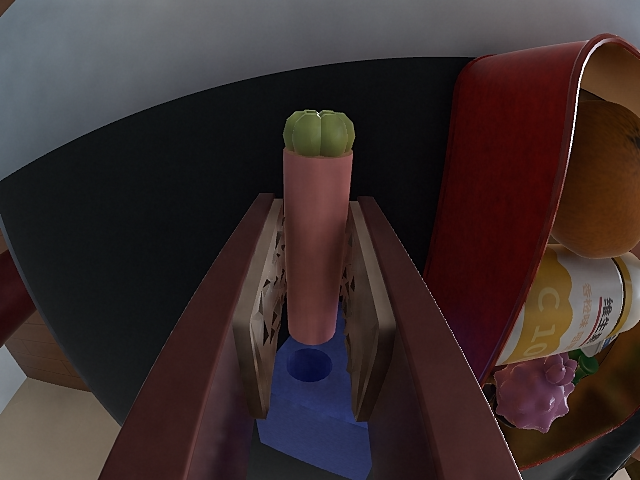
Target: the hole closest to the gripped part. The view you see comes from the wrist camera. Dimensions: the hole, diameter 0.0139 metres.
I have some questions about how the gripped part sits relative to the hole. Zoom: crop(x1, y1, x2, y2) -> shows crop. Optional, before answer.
crop(160, 130, 490, 460)
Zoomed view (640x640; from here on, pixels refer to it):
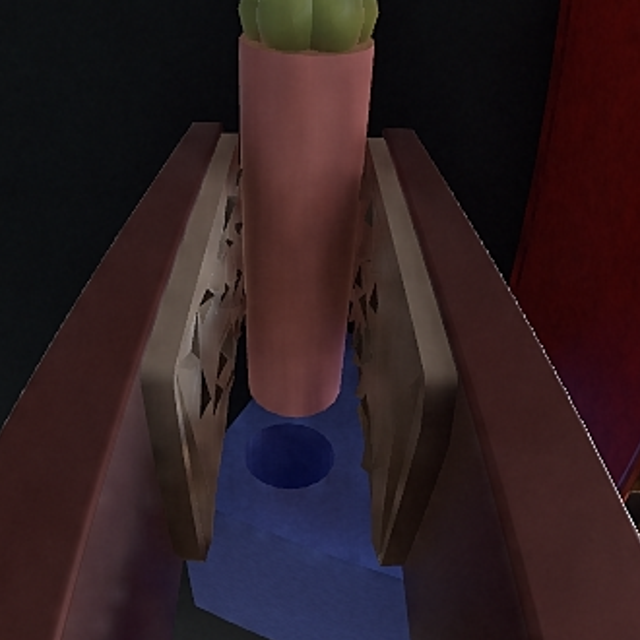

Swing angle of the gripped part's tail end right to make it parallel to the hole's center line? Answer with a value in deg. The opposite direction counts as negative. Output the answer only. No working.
0

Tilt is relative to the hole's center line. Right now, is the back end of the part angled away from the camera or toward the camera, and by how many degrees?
Toward the camera, 6 degrees

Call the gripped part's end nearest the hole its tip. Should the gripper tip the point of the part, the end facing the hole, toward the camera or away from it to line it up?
Toward the camera
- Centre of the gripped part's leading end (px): [294, 390]
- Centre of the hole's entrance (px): [289, 454]
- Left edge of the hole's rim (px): [243, 452]
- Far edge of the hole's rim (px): [290, 423]
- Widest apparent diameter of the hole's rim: 91 px
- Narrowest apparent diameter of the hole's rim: 65 px
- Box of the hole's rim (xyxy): [243, 423, 334, 489]
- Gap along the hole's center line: 14.0 mm
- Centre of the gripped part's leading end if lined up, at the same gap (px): [291, 387]
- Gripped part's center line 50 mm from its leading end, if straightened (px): [312, 11]
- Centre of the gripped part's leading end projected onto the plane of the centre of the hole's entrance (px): [291, 457]
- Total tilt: 6 deg
